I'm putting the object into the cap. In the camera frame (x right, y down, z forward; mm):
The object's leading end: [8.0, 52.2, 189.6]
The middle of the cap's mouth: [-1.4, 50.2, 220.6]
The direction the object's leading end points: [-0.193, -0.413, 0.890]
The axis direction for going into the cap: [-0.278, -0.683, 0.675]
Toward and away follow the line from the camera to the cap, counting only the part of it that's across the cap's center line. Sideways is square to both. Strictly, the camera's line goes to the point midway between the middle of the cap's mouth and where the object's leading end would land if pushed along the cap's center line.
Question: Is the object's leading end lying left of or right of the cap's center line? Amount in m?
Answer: 0.0063 m right
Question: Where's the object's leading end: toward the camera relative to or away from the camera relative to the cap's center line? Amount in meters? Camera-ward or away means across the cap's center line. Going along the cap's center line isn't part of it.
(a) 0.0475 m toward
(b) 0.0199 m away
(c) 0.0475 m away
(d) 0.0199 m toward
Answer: d
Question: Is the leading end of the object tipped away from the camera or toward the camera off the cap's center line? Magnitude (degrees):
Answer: 21 degrees away
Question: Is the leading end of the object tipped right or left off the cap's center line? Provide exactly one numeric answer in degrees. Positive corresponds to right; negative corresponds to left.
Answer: 0
